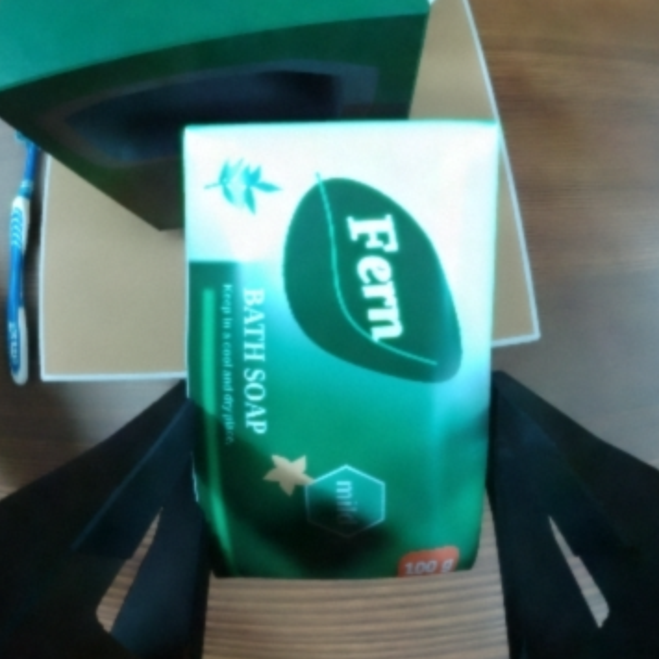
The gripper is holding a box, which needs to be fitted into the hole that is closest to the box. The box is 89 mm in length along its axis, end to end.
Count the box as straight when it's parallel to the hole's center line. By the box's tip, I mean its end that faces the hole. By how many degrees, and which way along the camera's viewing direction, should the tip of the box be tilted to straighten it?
13° away from the camera

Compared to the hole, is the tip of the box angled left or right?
Right.

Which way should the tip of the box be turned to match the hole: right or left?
Left

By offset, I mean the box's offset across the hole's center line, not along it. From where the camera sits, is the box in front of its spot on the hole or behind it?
in front

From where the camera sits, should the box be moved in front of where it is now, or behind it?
behind

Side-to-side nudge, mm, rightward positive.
-26 mm
